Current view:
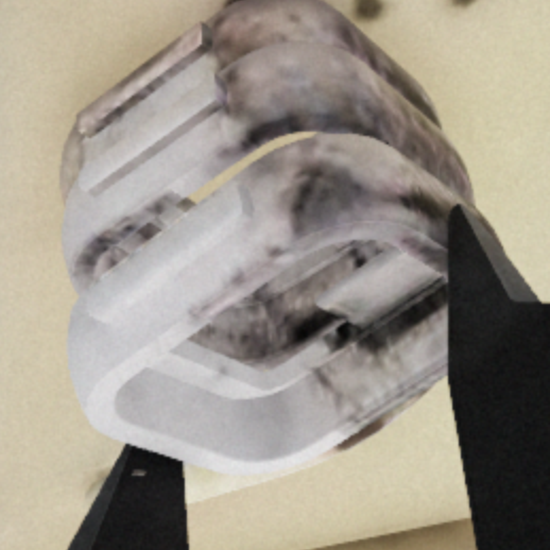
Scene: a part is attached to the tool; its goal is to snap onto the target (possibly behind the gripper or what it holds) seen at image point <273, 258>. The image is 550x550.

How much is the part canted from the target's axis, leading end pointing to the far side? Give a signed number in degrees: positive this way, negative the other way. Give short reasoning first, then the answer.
If it were straight, the part would be seen about 54° from end-on
It's seen about 57° from end-on
Its tail end leans 57 - 54 = 3° to the far side, so its leading end points to the near side
Answer: -3

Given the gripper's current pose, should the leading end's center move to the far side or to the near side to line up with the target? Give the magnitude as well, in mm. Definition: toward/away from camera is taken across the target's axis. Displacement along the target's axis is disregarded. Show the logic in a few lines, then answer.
Leading end at (283, 282), target at (273, 258)
Gap along the axis ≈ 3.9 mm
Pushed straight on, it lands at (280, 258)
Its miss has a component of 1.0 px to the far side
Scale that way ≈ 4.82 px/mm
Offset = 1.0 / 4.82 = 0.2 mm
Answer: 0.2 mm to the near side

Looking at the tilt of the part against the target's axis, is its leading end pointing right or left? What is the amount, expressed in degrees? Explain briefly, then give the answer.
Leading end at (283, 282)
10 mm back along its center line: (303, 351)
If it were straight, that would be at (292, 350)
The difference has a component of 10.0 px right
At about 8.27 px/mm, that's 10.0 / 8.27 = 1.2 mm
Its tail end leans asin(1.2 / 10) = 7° that way, so its leading end points left
Answer: 7° left
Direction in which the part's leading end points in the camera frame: [-0.22, -0.63, 0.74]
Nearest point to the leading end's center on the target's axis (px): (276, 282)
